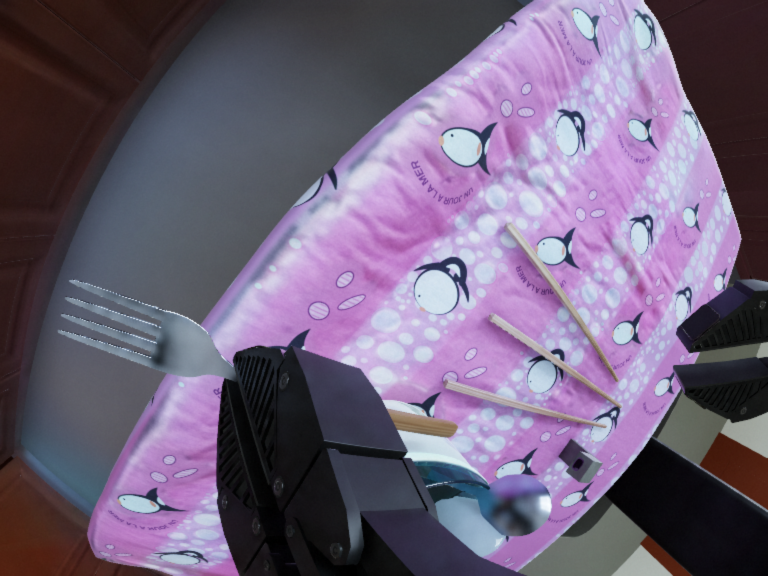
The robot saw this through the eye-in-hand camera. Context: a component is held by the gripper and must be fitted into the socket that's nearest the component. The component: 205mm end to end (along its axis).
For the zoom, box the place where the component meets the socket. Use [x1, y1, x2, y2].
[370, 330, 590, 550]
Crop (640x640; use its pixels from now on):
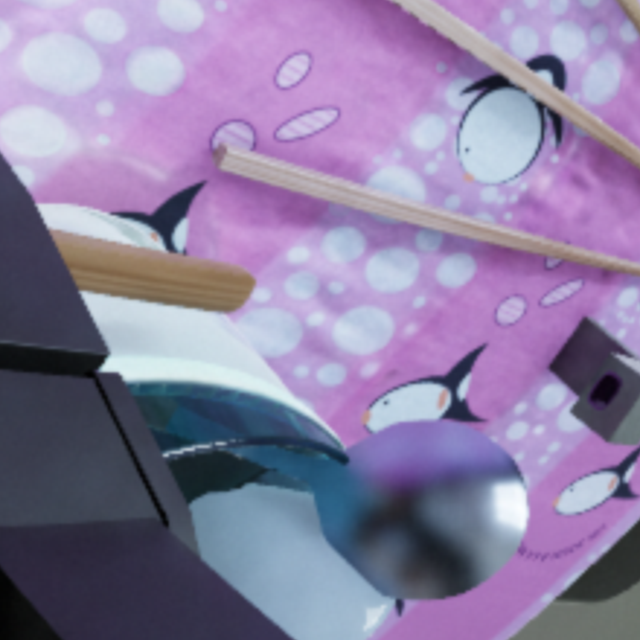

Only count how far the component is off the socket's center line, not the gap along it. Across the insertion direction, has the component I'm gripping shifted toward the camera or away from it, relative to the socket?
It has shifted toward the camera.

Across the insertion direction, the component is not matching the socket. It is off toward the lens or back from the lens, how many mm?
Toward the lens, 2 mm.

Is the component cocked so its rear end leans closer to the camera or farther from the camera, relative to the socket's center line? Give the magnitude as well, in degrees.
6° closer

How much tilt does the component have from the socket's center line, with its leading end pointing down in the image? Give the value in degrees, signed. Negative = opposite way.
-5
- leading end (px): (243, 291)
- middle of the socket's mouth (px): (604, 390)
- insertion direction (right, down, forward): [0.78, 0.46, 0.43]
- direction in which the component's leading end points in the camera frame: [0.75, 0.39, 0.54]

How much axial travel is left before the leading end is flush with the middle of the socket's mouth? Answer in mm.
Hard to tell from this far: roughly 167 to 207 mm. A closer look would settle it.
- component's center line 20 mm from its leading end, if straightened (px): (175, 269)
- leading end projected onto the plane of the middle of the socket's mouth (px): (610, 390)
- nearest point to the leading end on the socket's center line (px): (235, 291)
